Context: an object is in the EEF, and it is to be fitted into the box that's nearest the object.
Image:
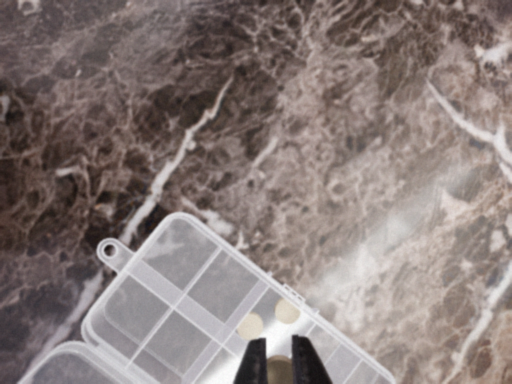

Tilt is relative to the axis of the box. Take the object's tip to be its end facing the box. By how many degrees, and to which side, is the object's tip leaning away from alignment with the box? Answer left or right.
7 degrees, right
